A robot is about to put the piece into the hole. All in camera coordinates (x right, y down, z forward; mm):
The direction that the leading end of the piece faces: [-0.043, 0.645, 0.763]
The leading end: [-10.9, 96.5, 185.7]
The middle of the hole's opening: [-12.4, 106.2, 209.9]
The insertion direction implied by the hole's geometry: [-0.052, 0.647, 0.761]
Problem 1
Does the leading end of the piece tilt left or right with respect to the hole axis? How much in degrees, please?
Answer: Right, 1°
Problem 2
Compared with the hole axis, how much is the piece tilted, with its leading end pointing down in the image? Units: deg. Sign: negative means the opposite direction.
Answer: 0
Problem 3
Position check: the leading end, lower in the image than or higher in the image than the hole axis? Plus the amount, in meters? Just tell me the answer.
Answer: Lower, 0.008 m
